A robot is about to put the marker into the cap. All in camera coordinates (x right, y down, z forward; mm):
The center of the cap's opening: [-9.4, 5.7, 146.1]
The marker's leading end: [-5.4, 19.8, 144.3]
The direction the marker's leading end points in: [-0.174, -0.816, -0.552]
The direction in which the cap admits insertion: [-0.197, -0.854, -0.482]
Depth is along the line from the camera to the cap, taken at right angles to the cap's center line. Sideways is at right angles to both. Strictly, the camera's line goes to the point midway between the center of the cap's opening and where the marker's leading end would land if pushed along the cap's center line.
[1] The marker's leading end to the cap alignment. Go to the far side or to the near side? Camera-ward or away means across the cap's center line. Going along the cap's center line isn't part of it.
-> far side
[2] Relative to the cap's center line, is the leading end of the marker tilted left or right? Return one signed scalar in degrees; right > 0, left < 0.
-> 0
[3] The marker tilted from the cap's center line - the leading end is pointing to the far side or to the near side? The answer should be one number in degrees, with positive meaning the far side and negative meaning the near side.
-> -5
